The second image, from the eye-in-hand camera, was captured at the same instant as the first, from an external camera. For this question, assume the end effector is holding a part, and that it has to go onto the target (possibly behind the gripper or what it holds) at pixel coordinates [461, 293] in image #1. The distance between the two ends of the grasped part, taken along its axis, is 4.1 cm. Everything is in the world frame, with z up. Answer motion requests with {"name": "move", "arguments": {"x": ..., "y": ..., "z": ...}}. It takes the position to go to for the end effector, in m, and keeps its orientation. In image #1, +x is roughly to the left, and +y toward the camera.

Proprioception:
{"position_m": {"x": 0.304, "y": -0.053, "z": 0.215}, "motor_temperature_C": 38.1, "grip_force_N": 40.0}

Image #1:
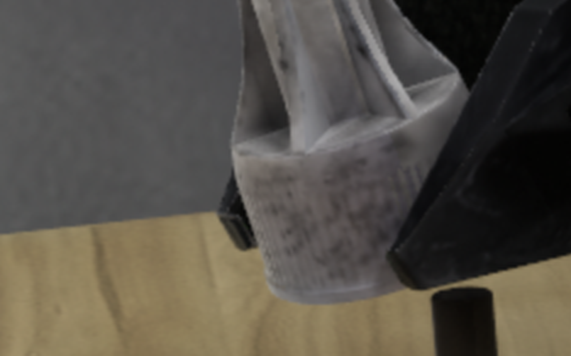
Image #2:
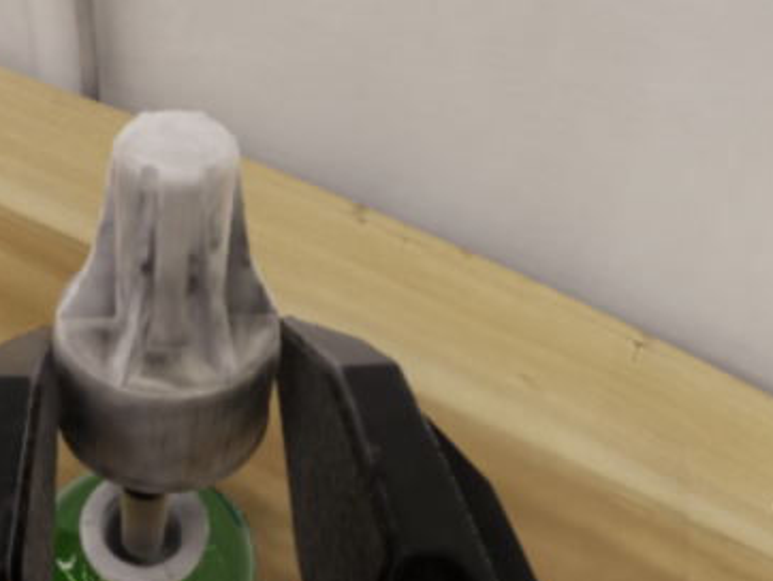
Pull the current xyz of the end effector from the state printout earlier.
{"x": 0.304, "y": -0.053, "z": 0.215}
